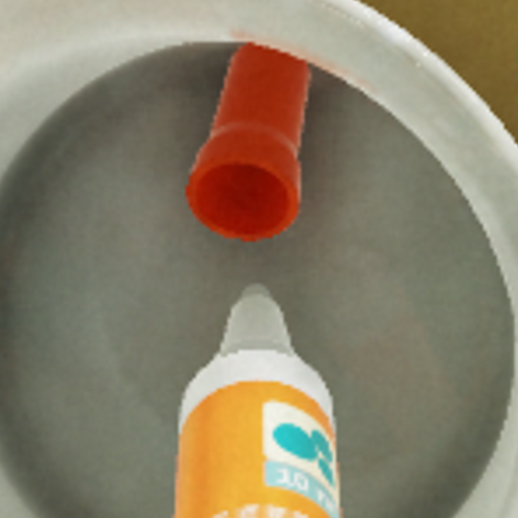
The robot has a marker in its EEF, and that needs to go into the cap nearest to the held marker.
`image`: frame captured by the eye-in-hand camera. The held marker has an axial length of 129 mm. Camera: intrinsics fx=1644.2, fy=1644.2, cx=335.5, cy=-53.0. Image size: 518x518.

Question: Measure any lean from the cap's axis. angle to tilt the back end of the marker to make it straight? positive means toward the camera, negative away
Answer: -16.6°
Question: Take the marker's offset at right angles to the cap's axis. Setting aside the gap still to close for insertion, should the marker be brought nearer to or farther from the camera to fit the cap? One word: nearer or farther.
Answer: farther
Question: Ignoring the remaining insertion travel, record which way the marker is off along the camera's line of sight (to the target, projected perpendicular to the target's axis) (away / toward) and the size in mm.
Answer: Toward, 3.2 mm
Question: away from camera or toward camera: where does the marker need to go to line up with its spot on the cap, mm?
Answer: away from camera, 3.2 mm
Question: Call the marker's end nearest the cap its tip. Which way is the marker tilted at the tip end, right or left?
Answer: Left
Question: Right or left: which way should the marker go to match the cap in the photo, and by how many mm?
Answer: Left, 4.1 mm
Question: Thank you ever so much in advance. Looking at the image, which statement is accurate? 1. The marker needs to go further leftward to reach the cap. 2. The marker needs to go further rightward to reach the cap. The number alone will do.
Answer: 1
